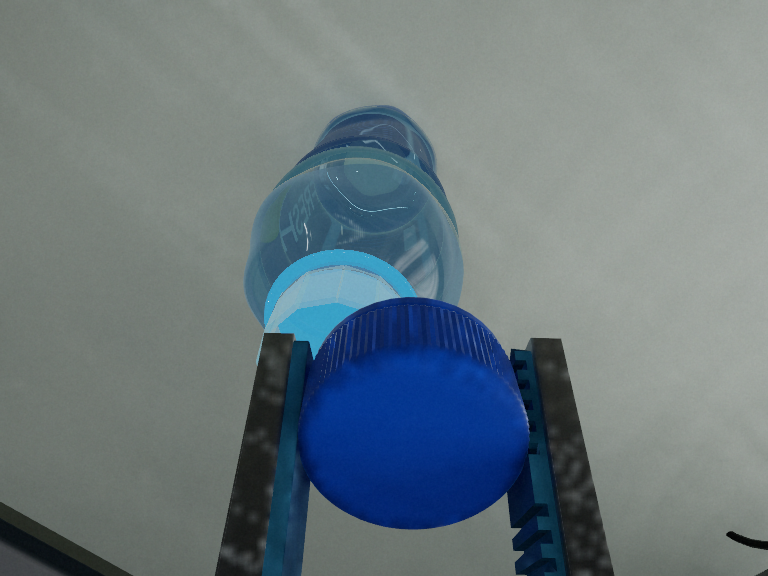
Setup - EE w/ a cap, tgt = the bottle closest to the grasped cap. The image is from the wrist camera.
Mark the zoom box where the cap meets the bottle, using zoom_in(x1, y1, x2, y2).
zoom_in(120, 100, 590, 570)
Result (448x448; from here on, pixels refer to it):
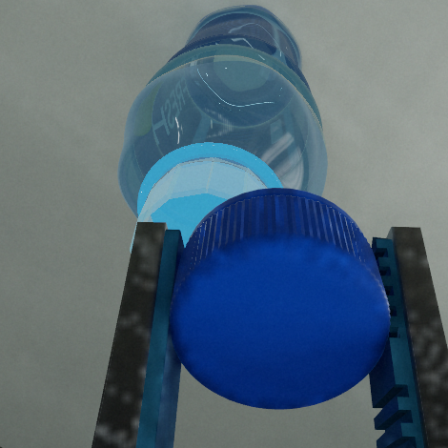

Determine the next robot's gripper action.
Move the cap 16.6 mm to the left and 4.4 mm further from the camera. Then slide it straight on.

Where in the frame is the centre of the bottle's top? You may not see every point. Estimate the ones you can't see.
[204, 254]

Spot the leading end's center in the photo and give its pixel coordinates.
[276, 269]

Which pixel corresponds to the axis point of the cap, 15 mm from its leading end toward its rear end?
[278, 315]

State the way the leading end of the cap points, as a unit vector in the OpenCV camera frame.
[0.02, -0.44, 0.90]

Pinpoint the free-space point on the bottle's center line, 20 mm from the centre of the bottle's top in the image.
[193, 310]

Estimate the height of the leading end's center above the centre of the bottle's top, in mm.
9.4

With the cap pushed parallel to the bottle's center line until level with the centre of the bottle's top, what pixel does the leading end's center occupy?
[275, 245]
